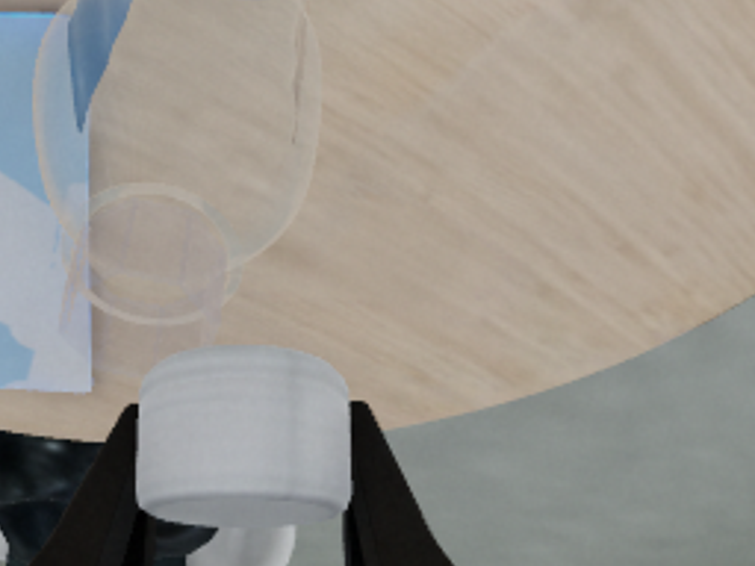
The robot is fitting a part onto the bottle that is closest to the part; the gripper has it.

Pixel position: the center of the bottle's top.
[137, 328]
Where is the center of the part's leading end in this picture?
[244, 377]
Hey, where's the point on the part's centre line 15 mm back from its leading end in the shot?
[243, 470]
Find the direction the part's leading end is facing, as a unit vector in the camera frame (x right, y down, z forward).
[0.01, -0.97, 0.24]
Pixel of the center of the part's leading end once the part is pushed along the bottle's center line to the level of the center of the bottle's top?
[246, 342]
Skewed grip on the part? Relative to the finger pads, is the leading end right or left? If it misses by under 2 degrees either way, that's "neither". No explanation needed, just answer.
neither
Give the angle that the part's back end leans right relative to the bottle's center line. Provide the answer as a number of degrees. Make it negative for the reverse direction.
4.2
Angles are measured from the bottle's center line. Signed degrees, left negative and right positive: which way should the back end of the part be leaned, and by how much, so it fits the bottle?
-4.2°
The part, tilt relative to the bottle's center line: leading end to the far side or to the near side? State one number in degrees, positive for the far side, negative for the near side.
-19.6
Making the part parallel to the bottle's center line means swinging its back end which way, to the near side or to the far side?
Near side
